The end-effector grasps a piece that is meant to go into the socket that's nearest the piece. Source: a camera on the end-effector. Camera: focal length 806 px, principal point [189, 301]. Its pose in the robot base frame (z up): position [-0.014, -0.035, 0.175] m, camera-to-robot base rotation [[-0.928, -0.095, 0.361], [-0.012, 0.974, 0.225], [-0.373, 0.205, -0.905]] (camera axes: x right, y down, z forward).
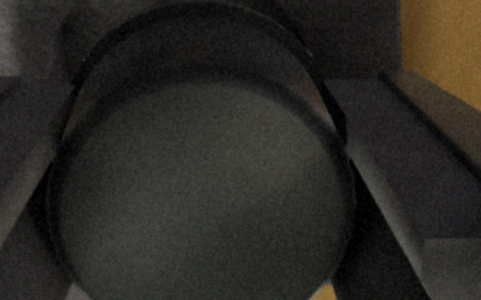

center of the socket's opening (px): [178, 100]
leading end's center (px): [198, 142]
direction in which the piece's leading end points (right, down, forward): [0.00, -0.52, 0.85]
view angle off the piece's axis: 20°
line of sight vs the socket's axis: 27°
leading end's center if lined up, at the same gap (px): [175, 131]
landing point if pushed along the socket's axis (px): [200, 110]
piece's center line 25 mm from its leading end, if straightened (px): [190, 252]
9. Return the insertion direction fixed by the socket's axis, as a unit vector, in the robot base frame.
[0.29, -0.47, -0.83]
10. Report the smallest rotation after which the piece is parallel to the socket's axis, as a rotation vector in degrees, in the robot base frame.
[-9, 2, -4]
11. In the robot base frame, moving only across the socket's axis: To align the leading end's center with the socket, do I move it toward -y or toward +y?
-y
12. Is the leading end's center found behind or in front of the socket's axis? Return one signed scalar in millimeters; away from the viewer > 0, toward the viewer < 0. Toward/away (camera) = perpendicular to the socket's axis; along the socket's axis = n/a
1.3
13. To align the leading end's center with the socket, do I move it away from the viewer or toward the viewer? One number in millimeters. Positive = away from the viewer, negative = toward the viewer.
-1.3
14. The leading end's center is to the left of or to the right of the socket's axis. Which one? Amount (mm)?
right, 3.3 mm
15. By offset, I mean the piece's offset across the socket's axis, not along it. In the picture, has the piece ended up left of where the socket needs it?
No
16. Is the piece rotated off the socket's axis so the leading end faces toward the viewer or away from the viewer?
away
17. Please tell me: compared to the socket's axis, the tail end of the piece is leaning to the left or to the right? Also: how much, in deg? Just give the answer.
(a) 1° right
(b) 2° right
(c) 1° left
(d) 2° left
b
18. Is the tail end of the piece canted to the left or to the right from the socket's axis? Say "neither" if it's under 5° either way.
neither
